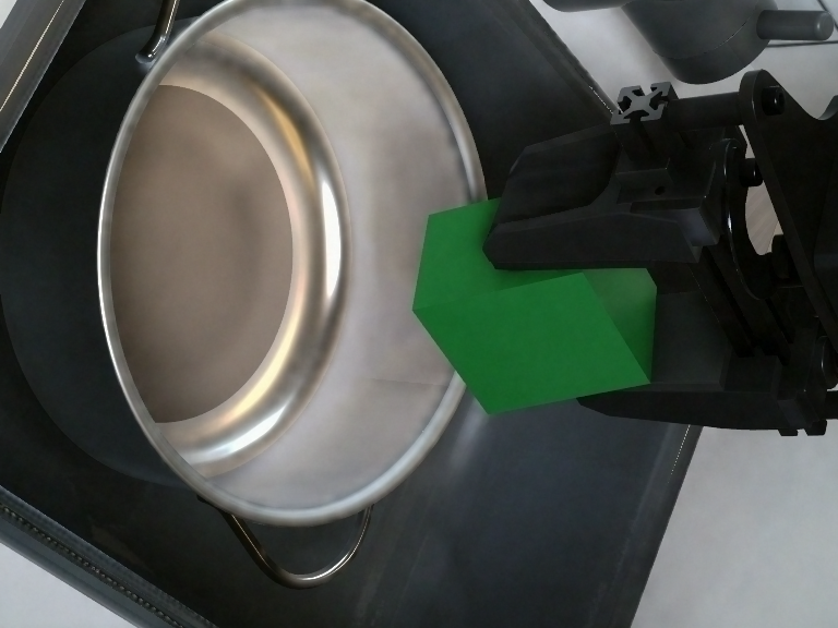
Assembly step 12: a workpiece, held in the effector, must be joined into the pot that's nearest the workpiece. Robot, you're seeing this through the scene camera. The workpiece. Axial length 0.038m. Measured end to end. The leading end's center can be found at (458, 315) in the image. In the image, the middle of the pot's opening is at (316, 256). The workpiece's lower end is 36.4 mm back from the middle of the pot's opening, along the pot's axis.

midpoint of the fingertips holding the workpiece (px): (546, 289)
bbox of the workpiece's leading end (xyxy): [411, 214, 500, 414]
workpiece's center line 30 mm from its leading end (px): (587, 287)
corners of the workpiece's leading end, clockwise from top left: (428, 214), (500, 320), (487, 414), (411, 310)
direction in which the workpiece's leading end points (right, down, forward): [-0.89, 0.20, 0.42]
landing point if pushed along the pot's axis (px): (338, 310)
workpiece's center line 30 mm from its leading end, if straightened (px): (569, 320)
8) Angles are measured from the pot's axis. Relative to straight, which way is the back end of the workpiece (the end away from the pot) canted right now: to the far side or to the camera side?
Far side
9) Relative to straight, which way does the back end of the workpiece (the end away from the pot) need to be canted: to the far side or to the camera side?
Camera side
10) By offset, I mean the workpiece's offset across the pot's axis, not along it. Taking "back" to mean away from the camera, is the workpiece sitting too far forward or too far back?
too far back
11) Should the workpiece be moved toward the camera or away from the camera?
toward the camera
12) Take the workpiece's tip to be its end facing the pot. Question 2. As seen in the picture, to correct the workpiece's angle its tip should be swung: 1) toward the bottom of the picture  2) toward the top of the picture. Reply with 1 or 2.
2
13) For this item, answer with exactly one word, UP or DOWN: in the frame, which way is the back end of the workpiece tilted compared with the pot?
UP
